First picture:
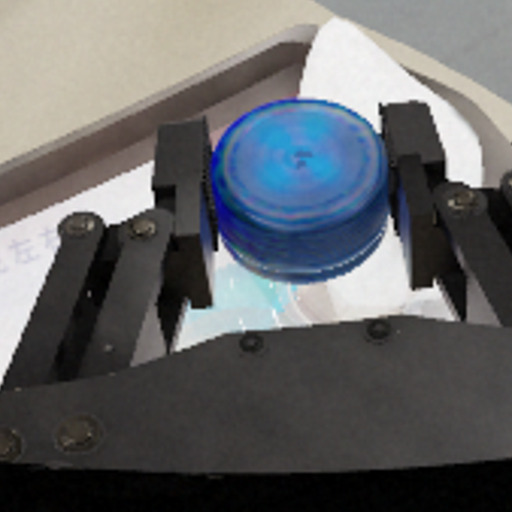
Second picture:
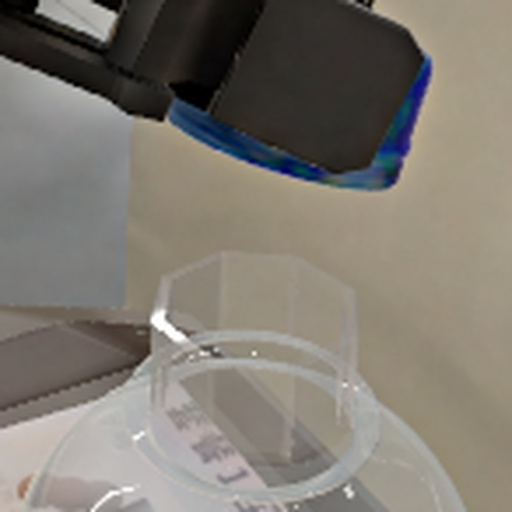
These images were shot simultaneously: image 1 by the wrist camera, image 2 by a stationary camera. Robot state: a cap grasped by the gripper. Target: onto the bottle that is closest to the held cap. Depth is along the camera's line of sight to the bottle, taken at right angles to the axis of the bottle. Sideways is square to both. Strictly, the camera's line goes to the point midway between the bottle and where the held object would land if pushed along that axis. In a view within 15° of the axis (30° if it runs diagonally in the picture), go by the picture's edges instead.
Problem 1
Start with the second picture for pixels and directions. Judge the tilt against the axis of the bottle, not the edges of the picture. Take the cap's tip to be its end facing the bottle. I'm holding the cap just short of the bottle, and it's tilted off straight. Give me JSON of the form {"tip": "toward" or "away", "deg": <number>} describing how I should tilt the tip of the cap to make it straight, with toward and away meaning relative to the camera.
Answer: {"tip": "away", "deg": 14}
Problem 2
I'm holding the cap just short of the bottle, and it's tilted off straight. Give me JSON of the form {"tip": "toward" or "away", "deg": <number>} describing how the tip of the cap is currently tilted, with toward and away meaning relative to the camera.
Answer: {"tip": "toward", "deg": 14}
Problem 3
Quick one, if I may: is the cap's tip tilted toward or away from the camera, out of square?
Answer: Toward
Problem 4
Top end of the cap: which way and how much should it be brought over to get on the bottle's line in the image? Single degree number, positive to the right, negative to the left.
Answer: -14°
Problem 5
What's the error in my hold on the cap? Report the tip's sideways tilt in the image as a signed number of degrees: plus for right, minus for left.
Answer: -14°
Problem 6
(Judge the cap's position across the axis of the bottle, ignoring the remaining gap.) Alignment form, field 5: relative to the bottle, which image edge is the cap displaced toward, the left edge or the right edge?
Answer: Right edge
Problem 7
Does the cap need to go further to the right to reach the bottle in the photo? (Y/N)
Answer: N
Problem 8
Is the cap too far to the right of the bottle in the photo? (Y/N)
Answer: Y
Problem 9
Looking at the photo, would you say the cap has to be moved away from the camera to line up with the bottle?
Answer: No
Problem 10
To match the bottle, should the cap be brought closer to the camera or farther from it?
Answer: Closer
